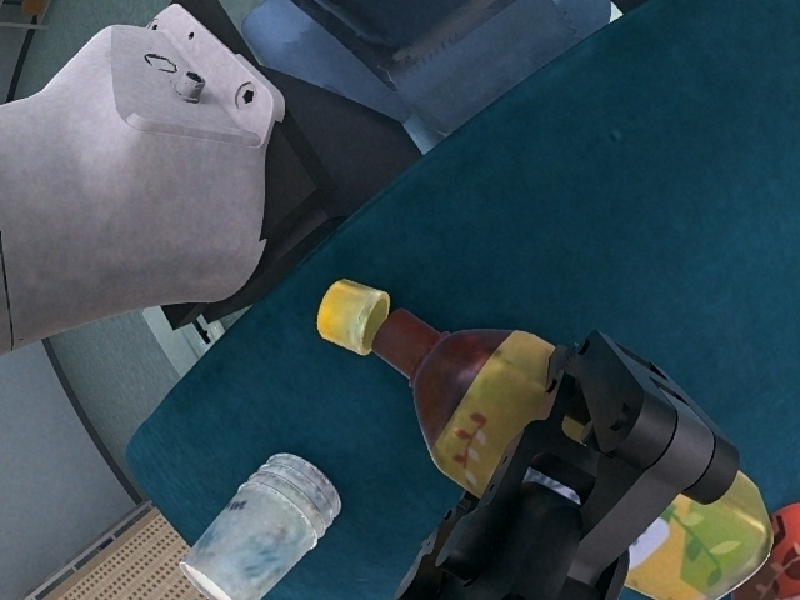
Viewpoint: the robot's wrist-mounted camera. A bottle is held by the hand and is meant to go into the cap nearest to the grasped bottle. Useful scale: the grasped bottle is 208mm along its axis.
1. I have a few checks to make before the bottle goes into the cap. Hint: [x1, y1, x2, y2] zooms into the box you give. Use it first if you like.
[290, 170, 600, 480]
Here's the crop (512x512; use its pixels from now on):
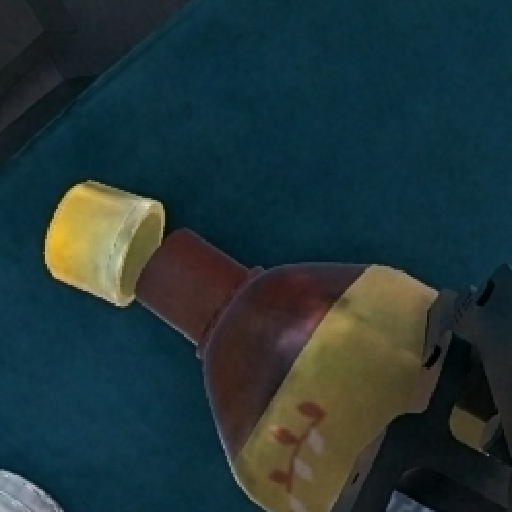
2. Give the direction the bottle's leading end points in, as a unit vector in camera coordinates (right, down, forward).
[-0.78, -0.51, 0.36]
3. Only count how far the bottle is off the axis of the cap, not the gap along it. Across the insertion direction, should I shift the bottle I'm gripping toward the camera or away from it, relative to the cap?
I should shift it toward the camera.
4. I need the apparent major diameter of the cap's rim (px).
92 px
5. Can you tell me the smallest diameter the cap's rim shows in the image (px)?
27 px
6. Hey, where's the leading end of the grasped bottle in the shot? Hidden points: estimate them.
[163, 265]
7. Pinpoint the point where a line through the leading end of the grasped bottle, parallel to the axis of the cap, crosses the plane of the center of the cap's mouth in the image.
[144, 258]
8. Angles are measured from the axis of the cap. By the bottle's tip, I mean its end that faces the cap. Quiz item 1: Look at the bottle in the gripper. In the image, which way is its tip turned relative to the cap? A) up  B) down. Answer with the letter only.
A
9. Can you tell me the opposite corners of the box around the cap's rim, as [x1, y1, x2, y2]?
[120, 210, 161, 298]
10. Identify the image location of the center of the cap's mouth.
[141, 254]
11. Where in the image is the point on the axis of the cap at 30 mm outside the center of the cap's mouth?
[241, 291]
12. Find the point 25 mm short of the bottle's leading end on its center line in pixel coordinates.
[234, 314]
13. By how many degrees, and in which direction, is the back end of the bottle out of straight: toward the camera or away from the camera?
6°, toward the camera
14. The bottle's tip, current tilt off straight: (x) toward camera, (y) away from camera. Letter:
y
